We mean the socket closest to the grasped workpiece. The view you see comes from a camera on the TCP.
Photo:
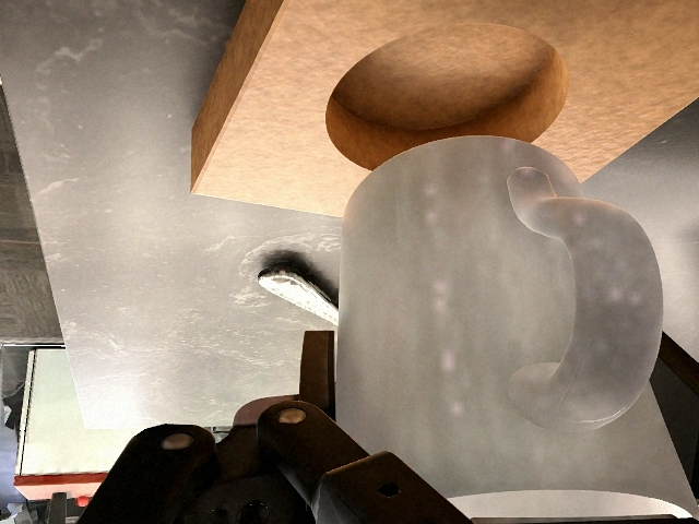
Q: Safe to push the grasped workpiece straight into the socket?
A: Not yet. Tilt the grasped workpiece's rear end 10.9 deg further from the camera, pivoting on its leading end. Then slide it straight in.
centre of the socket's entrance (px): (445, 112)
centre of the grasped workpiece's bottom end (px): (460, 217)
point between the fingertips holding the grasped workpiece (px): (471, 352)
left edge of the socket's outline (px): (329, 136)
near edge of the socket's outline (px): (430, 27)
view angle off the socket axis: 53.6 deg
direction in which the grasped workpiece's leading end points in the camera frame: [-0.02, -0.81, 0.59]
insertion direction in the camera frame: [-0.08, -0.90, 0.43]
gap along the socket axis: 35.6 mm
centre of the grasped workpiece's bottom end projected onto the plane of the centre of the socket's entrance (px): (441, 112)
